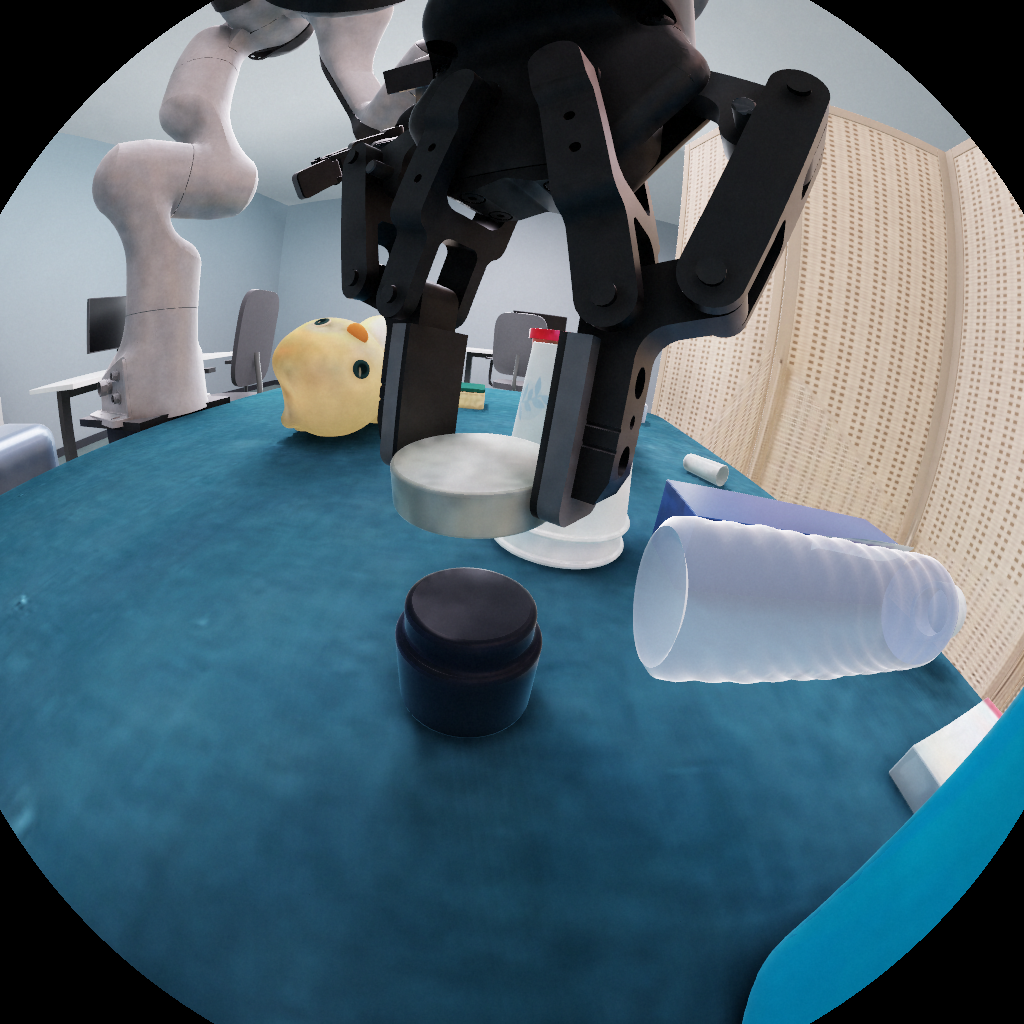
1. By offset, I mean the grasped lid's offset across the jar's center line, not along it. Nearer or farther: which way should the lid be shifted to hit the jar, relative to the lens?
Nearer
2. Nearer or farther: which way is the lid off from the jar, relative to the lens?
Farther
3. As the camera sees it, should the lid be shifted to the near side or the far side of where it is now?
the near side
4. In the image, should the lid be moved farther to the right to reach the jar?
Yes
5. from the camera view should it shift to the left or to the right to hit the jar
to the right
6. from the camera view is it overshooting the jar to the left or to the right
to the left
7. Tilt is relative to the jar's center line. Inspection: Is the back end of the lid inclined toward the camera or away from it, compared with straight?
The back end is inclined 4° toward the camera.
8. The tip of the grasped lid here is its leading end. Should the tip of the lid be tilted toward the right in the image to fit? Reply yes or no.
no
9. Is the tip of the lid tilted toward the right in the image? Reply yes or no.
yes
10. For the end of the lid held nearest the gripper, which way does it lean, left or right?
left
